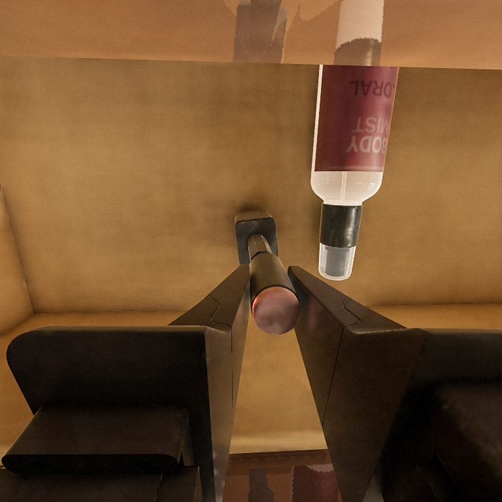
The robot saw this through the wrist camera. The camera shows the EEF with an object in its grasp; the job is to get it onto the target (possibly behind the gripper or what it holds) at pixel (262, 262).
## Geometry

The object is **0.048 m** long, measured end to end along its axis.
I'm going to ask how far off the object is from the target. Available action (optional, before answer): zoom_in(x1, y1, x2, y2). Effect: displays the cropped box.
zoom_in(220, 230, 320, 330)
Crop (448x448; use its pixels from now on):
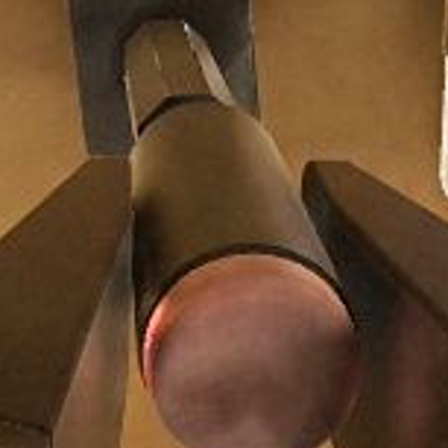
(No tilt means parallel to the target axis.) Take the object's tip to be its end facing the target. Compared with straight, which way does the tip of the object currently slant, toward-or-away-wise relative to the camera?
Away from the camera
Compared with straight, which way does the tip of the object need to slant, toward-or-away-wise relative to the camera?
Toward the camera
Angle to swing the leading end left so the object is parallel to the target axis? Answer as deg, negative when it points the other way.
1
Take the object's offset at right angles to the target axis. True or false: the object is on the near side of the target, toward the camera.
False
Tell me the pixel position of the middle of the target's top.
(190, 145)
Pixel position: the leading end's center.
(204, 177)
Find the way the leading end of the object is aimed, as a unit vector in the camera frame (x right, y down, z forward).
[-0.02, -0.22, 0.97]
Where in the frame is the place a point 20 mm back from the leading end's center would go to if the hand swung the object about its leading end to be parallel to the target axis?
(227, 251)
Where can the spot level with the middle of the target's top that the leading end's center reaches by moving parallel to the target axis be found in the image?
(199, 162)
